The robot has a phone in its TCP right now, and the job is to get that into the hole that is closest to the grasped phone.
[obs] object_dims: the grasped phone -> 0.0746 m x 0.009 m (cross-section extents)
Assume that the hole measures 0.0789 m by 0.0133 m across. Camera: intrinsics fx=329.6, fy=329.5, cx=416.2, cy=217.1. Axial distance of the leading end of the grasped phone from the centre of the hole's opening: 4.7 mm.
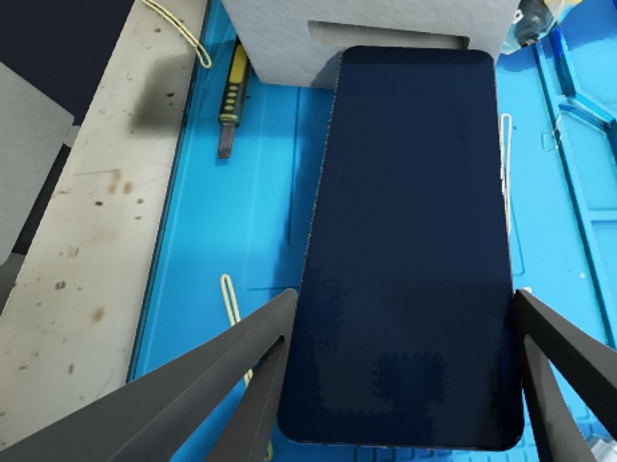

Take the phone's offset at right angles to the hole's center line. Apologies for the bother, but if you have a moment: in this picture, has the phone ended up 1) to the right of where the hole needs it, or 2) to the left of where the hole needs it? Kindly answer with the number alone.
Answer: 1
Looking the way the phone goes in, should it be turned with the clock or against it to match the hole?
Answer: With it
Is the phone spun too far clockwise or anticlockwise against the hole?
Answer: anticlockwise
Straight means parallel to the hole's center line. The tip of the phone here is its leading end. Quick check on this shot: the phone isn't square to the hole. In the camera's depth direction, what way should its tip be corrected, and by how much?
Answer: Toward the camera, 3°
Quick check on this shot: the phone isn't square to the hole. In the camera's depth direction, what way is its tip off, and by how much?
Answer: Away from the camera, 3°
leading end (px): (418, 53)
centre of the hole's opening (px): (389, 40)
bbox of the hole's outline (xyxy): [307, 21, 468, 57]
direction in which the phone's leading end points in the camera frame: [0.04, -0.91, 0.41]
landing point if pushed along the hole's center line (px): (418, 46)
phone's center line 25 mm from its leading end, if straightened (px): (416, 92)
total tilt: 3°
